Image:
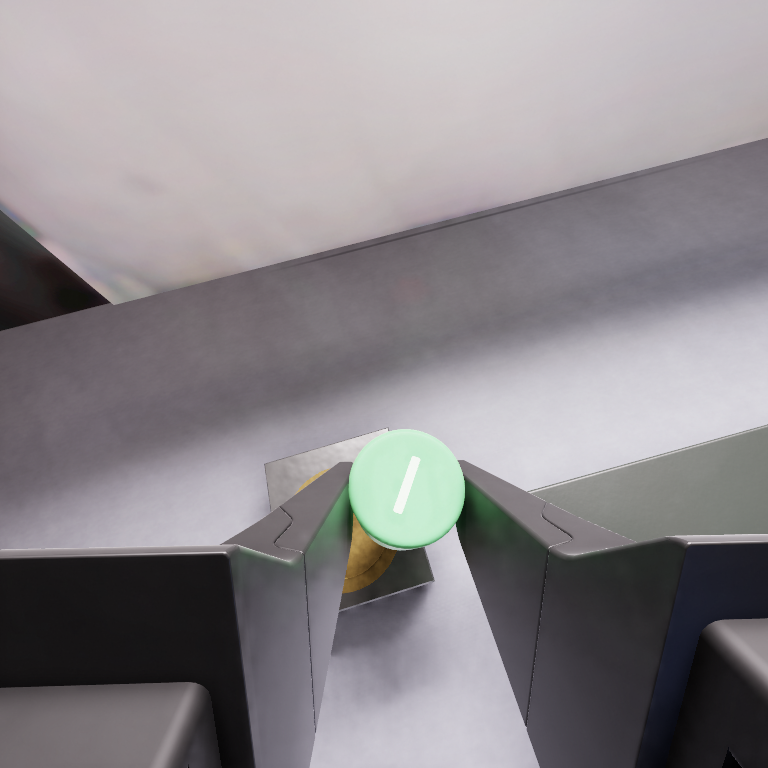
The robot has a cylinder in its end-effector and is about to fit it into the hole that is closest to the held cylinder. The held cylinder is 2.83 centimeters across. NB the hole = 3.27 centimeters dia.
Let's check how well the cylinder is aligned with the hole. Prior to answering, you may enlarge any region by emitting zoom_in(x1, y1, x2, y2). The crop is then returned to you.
zoom_in(140, 300, 550, 710)
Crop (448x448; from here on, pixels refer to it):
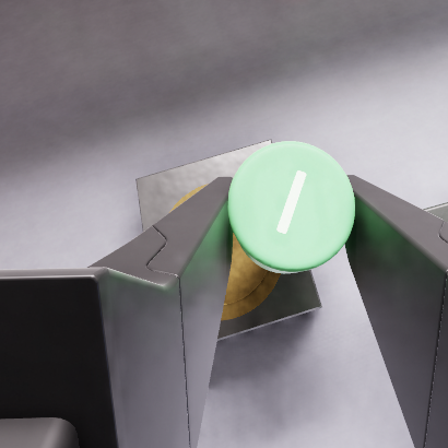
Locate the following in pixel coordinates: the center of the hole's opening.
(220, 246)
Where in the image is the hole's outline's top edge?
(222, 193)
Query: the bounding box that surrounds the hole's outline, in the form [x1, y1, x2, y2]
[168, 193, 272, 305]
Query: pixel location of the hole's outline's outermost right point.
(272, 245)
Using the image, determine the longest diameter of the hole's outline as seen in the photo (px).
113 px
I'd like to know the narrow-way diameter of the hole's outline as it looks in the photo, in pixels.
102 px
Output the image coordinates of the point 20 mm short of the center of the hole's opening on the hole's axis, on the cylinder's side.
(207, 238)
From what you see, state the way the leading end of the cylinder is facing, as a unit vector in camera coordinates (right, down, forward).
[-0.02, 0.42, 0.91]
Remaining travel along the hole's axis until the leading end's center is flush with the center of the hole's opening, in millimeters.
Can't tell exactly from nearly end-on: about 3 to 17 mm. A side view would settle it.
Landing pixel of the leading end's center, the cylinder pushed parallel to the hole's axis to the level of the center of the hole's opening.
(286, 226)
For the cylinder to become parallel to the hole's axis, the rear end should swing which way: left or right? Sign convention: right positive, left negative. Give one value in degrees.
-6
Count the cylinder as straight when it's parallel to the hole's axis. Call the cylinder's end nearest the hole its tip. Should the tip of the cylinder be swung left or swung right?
It should be swung right.
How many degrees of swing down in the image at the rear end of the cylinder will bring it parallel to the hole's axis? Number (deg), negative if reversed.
-1
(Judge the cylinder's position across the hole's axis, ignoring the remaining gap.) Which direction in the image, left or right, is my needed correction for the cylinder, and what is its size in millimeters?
Left, 20.7 mm
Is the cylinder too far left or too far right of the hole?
right
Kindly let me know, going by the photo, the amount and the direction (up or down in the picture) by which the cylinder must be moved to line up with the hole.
Down, 5.8 mm
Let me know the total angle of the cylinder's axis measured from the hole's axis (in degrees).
6°
